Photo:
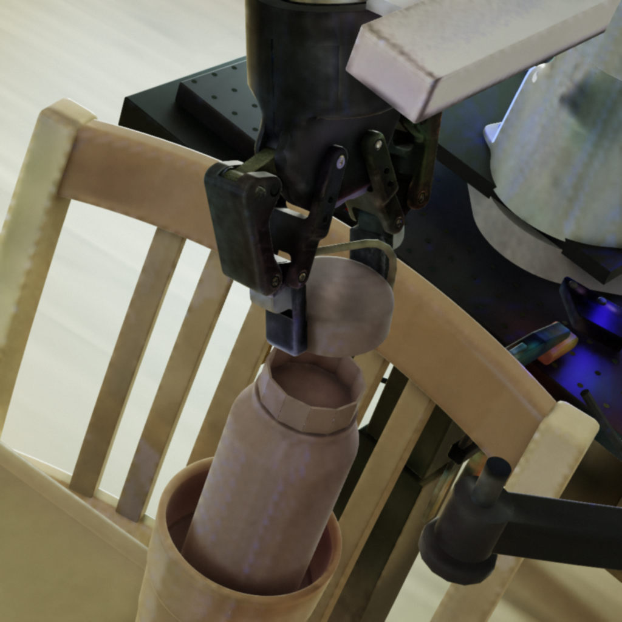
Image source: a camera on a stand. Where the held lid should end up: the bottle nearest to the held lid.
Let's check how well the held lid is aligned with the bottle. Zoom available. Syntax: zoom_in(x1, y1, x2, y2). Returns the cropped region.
zoom_in(120, 170, 420, 470)
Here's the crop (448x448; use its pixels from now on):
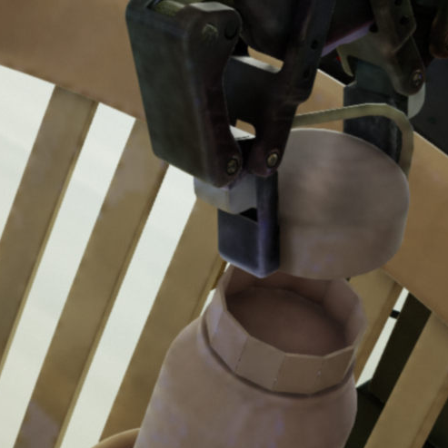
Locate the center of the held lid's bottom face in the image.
(313, 223)
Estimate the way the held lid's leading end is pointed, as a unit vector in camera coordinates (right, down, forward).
[-0.11, 0.79, 0.60]
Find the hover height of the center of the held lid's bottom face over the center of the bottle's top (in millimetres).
37 mm
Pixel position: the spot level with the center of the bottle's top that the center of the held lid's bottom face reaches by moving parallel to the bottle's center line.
(283, 302)
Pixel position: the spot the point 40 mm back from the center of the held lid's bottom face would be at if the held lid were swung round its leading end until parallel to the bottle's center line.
(349, 132)
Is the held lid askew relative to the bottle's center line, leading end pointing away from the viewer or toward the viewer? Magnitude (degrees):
toward, 1°
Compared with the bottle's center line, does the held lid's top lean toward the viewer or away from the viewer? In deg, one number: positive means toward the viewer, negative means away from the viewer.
-1
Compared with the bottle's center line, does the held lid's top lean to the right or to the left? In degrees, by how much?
left, 10°
